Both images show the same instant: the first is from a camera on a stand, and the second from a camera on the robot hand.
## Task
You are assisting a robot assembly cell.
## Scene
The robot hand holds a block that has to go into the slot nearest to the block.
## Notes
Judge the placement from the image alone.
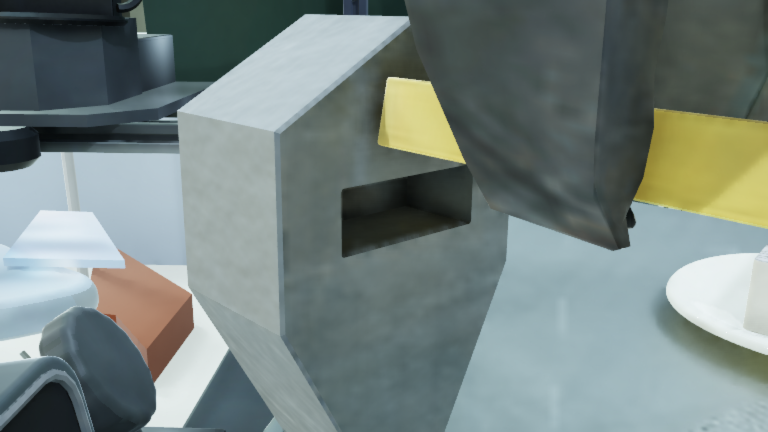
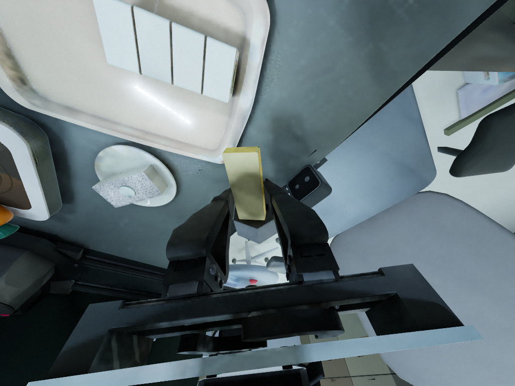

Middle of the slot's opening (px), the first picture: (411, 207)
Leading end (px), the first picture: (443, 119)
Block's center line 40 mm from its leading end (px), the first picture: (684, 159)
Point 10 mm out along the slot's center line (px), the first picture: (457, 220)
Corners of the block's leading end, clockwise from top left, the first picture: (382, 75), (504, 98), (494, 156), (372, 144)
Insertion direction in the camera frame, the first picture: [-0.68, -0.20, 0.71]
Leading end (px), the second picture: (252, 216)
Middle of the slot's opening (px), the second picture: (256, 208)
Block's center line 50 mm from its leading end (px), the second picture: (245, 178)
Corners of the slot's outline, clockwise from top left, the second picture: (243, 206), (268, 204), (269, 210), (243, 213)
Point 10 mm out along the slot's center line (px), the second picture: (255, 202)
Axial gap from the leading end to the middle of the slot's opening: 2 mm
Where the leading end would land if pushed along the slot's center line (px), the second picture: (252, 217)
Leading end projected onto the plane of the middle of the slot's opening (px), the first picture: (432, 117)

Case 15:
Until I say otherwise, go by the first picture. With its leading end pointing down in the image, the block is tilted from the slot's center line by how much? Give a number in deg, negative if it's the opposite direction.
-1

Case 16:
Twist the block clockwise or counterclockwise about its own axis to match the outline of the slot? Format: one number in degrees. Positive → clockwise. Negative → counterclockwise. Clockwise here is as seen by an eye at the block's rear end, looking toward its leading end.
-11

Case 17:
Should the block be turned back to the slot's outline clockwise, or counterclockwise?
counterclockwise

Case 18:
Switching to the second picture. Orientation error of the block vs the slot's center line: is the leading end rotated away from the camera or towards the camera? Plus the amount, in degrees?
Towards, 1 degree

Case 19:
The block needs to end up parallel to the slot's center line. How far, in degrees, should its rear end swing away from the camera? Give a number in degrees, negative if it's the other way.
-1

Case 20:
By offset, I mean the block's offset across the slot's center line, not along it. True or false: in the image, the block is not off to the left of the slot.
False
